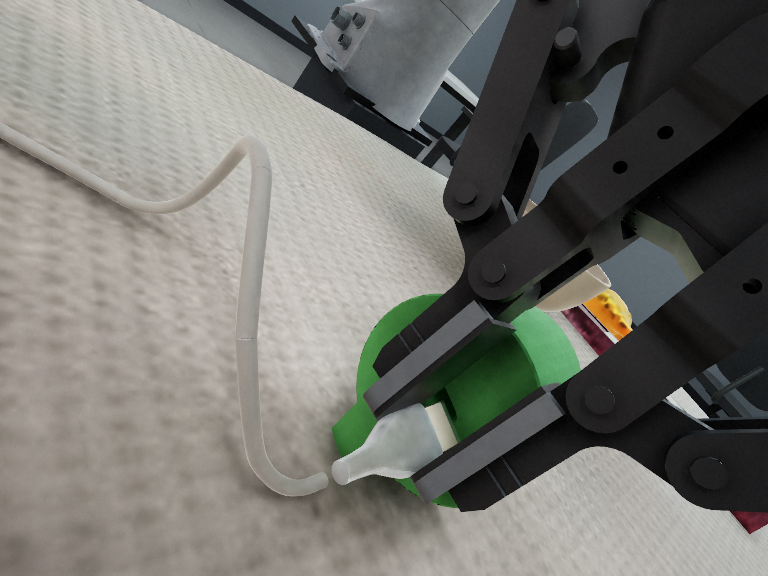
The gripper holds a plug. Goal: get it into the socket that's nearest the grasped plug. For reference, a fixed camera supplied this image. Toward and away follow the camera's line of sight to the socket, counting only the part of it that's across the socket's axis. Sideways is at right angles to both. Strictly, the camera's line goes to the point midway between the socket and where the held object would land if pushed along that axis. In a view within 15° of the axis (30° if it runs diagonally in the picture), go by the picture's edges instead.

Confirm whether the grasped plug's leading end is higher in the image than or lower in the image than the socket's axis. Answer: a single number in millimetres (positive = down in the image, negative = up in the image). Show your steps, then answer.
Leading end at [448, 422], socket at [436, 398]
Gap along the axis ≈ 2.1 mm
Pushed straight in, it lands at [451, 420]
Its miss has a component of 25.9 px down in the image
Scale that way ≈ 3.69 px/mm
Offset = 25.9 / 3.69 = 7.0 mm
So: 7.0
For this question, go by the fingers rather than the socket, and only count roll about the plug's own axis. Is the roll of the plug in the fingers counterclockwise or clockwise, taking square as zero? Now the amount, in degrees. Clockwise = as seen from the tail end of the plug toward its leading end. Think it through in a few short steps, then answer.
Across its leading end, its midline runs from [439, 401] to [457, 443]
Square in the fingers, that would run from [436, 403] to [461, 441]
So it's rolled about 14° clockwise
So: clockwise, 14 deg
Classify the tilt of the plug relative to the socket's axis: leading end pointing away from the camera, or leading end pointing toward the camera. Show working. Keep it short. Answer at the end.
If it were straight, the plug would be seen about 31° from end-on
It's seen about 33° from end-on
Its tail end leans 33 - 31 = 2° away from the camera, so its leading end points toward the camera
So: toward
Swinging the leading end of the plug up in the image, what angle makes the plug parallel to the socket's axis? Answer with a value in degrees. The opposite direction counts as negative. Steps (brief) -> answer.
Leading end at [448, 422]
30 mm back along its center line: [382, 453]
If it were straight, that would be at [384, 450]
The difference has a component of 1.3 px down in the image
At about 4.71 px/mm, that's 1.3 / 4.71 = 0.3 mm
Its tail end leans asin(0.3 / 30) = 1° that way, so its leading end points up in the image
So: -1
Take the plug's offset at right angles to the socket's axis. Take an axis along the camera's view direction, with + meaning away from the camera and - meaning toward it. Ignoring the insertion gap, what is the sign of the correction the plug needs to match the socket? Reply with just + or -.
+
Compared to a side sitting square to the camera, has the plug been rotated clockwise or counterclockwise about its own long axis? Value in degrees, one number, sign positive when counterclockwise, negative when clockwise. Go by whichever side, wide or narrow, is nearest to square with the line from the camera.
-3
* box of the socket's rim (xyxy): [418, 370, 456, 427]
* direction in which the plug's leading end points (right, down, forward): [0.60, 0.00, 0.80]
